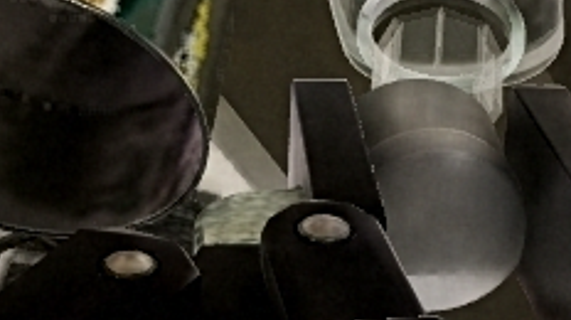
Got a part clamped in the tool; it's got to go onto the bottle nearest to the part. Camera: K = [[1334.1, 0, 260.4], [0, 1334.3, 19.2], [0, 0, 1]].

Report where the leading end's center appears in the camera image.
(410,154)

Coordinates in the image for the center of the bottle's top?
(435,107)

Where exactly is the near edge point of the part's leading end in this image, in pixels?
(409,77)

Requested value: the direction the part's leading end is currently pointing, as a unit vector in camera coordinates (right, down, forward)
[-0.06, -0.43, 0.90]

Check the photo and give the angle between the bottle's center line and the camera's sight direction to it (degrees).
49

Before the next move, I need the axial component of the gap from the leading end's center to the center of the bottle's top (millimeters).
10.0

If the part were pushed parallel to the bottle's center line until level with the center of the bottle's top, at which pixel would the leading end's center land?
(415,97)

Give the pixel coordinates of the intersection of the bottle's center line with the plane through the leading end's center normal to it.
(431,164)

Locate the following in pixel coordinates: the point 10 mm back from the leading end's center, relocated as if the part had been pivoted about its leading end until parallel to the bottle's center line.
(405,215)

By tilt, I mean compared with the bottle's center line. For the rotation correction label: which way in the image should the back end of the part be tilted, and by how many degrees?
Left, 12°

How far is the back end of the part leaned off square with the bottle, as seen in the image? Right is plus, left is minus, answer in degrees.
12°

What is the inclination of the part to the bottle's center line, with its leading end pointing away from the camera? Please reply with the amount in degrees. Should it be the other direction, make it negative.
20

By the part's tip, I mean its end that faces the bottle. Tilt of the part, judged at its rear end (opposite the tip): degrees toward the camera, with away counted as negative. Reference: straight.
20°

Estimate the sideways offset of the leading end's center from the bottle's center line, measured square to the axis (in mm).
3.3
